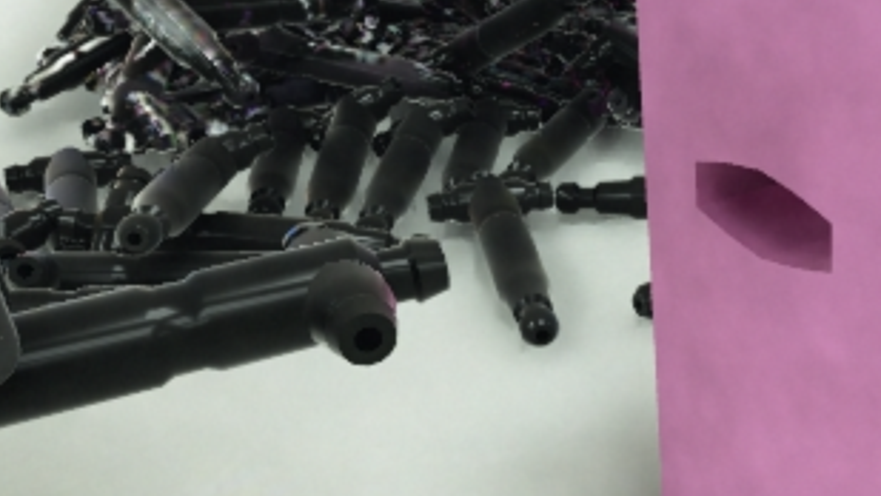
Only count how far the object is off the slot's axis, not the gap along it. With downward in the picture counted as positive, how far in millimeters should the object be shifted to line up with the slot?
+4 mm
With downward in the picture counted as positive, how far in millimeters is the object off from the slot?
-4 mm
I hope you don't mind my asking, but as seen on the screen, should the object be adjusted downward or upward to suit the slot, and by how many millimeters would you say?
Downward, 4 mm
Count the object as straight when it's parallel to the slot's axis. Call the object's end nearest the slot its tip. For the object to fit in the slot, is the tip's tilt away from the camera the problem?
No
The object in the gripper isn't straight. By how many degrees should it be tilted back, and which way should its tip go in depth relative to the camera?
11.5°, tip away from the camera
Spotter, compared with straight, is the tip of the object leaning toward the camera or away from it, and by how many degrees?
Toward the camera, 11.5°
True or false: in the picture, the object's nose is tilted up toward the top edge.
False
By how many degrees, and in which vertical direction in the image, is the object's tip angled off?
1.8° down
